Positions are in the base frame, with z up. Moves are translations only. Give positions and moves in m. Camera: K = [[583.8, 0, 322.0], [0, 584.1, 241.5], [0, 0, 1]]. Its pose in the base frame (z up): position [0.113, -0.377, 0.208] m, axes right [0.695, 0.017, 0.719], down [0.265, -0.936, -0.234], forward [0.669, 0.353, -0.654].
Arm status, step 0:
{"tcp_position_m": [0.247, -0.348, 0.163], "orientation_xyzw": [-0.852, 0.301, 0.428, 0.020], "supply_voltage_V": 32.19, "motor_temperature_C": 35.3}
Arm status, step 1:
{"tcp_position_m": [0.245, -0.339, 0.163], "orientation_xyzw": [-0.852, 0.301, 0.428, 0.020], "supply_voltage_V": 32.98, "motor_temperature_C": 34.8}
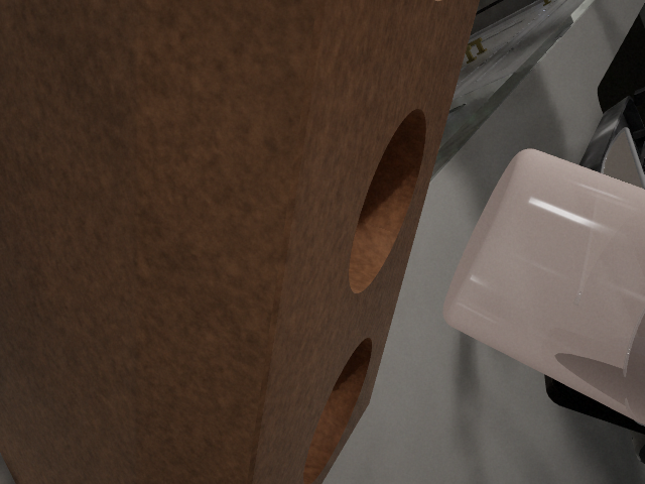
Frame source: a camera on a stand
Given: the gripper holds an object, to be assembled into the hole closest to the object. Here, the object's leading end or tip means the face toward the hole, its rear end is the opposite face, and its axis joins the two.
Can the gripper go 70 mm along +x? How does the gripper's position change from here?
[0.070, 0.000, 0.000]
